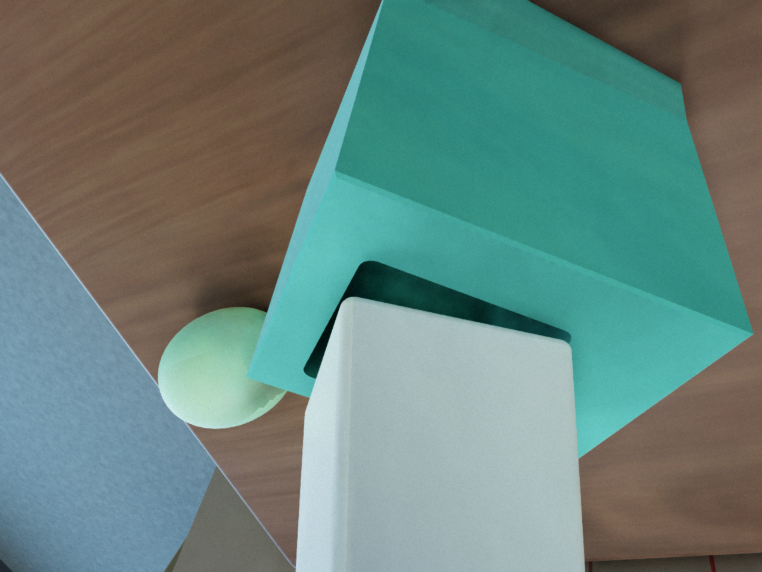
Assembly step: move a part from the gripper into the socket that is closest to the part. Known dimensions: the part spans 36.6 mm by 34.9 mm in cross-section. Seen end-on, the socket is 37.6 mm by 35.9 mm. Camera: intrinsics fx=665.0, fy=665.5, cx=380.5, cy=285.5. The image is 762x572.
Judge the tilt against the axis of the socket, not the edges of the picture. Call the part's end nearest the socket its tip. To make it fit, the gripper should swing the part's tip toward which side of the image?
Right
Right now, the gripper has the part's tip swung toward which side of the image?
Left
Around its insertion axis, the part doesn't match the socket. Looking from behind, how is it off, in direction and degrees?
Counter-clockwise by 7°
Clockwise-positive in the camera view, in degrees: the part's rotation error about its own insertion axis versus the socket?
-7°
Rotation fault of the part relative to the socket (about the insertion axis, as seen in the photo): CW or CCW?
CCW
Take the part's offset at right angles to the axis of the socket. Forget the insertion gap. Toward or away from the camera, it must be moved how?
Away from the camera
